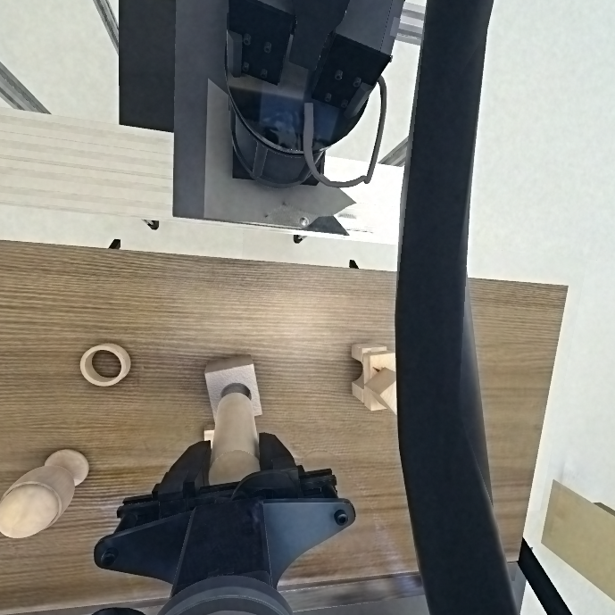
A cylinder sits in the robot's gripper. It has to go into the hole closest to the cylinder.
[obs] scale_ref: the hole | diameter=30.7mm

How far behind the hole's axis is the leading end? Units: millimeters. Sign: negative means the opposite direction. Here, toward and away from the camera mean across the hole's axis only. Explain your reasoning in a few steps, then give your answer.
Leading end at (235, 409), hole at (235, 397)
Gap along the axis ≈ 33.4 mm
Pushed straight in, it lands at (234, 395)
Its miss has a component of 2.3 px toward the viewer
Scale that way ≈ 0.98 px/mm
Offset = 2.3 / 0.98 = 2.3 mm
=> -2.3

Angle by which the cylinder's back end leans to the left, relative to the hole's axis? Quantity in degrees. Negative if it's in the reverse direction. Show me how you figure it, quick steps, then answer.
Leading end at (235, 409)
50 mm back along its center line: (235, 438)
If it were straight, that would be at (236, 437)
The difference has a component of 1.8 px to the left
At about 1.48 px/mm, that's 1.8 / 1.48 = 1.2 mm
Its back end leans asin(1.2 / 50) = 1° that way, so its leading end points to the right
=> 1
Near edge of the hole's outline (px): (234, 382)
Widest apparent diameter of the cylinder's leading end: 35 px
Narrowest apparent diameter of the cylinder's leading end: 33 px
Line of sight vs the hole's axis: 20°
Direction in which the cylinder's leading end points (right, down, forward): [-0.14, -0.14, 0.98]
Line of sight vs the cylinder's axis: 23°
